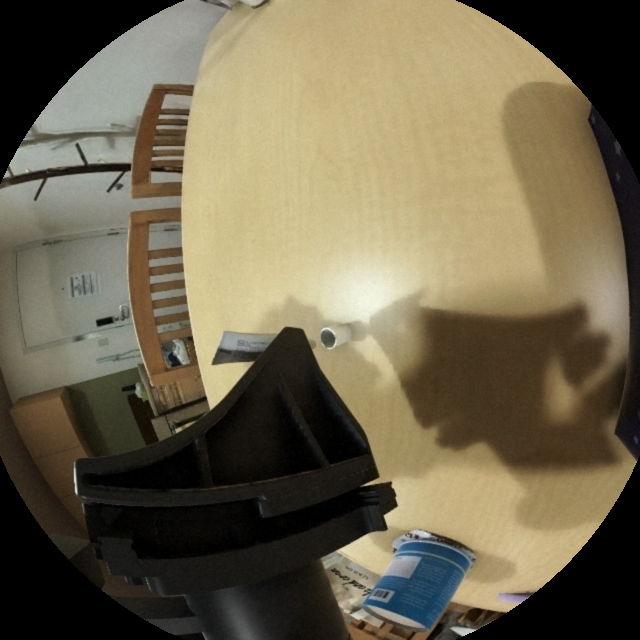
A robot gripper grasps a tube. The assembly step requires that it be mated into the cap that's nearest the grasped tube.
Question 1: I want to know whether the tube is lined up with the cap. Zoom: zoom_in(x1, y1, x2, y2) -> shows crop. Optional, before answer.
zoom_in(270, 280, 370, 380)
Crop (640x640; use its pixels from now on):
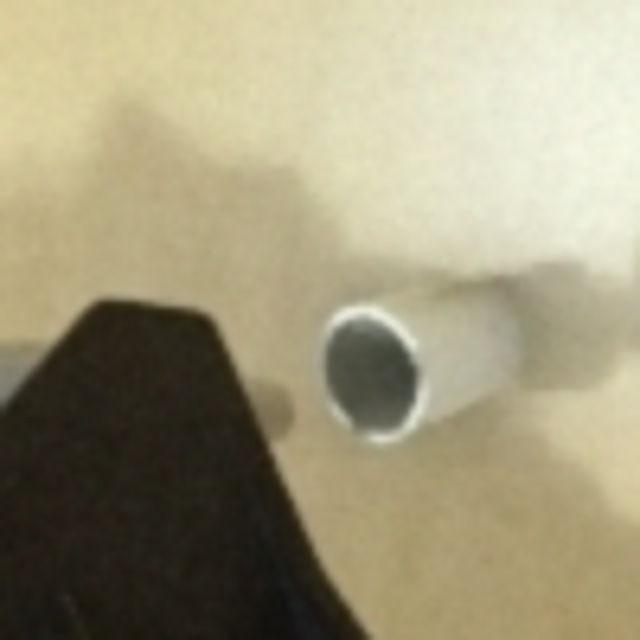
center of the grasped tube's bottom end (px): (273,411)
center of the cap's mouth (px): (370,374)
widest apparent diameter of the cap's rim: 121 px
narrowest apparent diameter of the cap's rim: 87 px
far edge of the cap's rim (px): (330,389)
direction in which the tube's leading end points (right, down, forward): [0.69, 0.02, 0.72]
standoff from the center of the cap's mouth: 14.4 mm
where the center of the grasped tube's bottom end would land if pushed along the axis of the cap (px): (367,377)
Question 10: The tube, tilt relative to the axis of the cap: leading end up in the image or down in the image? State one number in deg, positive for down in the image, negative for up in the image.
11.5
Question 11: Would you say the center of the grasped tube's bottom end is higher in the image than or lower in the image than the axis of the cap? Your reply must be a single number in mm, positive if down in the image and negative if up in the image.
0.1
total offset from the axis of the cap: 0.5 mm
